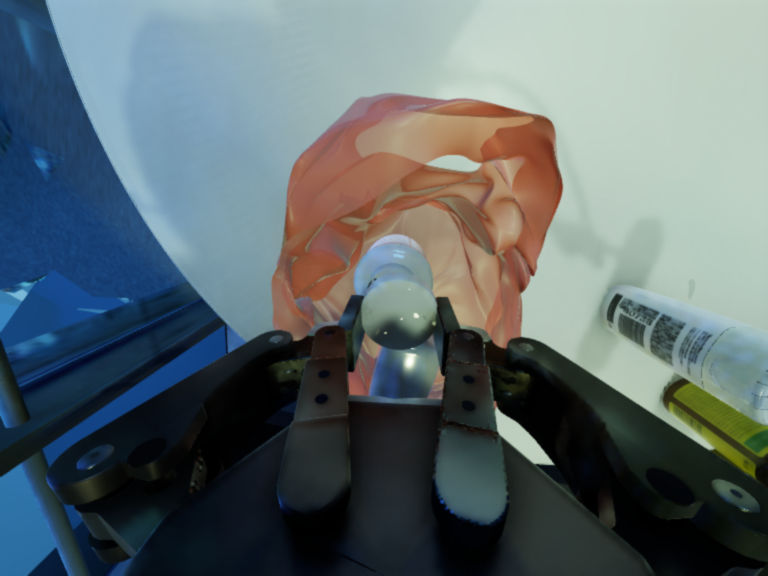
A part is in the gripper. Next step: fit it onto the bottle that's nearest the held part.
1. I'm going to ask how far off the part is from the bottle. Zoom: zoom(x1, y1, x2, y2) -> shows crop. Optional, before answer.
zoom(360, 270, 470, 380)
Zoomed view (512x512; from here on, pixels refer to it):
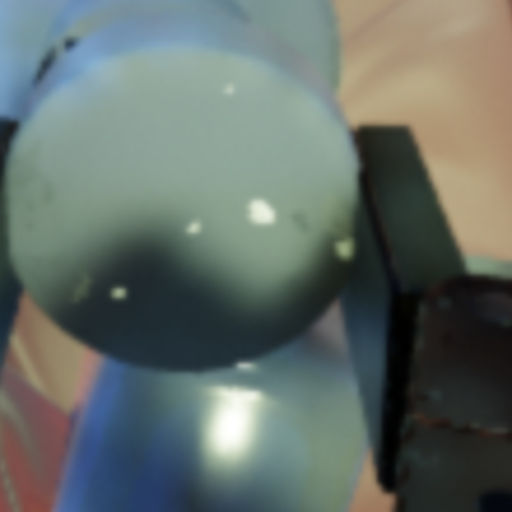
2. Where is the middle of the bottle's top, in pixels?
[148, 115]
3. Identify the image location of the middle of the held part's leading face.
[182, 174]
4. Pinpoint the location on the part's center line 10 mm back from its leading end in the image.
[180, 213]
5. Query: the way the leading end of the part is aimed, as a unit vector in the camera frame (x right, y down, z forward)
[0.07, -0.35, 0.93]
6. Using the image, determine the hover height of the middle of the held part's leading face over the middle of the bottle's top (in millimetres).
20 mm
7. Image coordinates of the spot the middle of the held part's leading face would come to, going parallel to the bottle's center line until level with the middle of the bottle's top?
[185, 117]
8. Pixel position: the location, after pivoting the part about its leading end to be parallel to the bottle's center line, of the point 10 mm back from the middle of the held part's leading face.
[180, 208]
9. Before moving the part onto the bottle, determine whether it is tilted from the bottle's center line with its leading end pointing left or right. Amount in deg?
0°
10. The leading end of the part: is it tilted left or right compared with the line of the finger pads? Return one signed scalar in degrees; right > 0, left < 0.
0
